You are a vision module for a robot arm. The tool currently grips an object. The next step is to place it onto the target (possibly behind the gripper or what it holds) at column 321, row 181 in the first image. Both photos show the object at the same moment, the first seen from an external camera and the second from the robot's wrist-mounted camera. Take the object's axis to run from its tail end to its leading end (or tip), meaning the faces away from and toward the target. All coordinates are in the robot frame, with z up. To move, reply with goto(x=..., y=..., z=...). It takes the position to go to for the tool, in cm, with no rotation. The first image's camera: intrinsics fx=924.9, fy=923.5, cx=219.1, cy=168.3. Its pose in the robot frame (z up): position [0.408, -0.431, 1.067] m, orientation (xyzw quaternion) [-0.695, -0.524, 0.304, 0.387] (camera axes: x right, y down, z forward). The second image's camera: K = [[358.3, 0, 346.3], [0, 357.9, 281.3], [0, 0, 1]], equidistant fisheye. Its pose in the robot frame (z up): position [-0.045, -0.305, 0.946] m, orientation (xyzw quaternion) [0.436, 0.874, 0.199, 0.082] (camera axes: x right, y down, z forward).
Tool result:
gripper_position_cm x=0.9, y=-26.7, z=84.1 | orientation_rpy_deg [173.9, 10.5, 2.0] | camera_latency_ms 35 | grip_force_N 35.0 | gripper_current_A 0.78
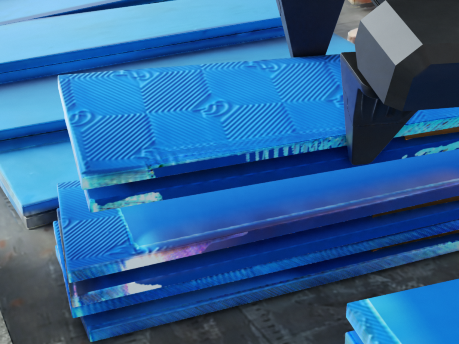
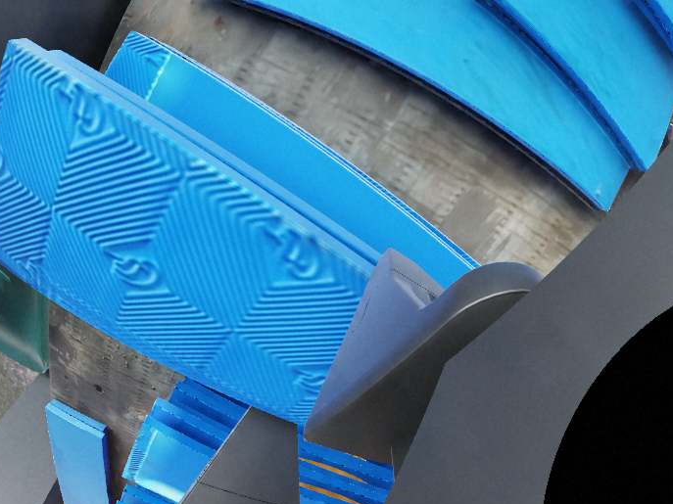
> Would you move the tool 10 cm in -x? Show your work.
Now at x=0.9, y=-26.7, z=84.1
Move by x=-10.0, y=0.0, z=0.0
x: 0.9 - 10.0 = -9.1
y: -26.7 + 0.0 = -26.7
z: 84.1 + 0.0 = 84.1
Answer: goto(x=-9.1, y=-26.7, z=84.1)

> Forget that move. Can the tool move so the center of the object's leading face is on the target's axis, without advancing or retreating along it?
goto(x=0.3, y=-27.9, z=84.1)
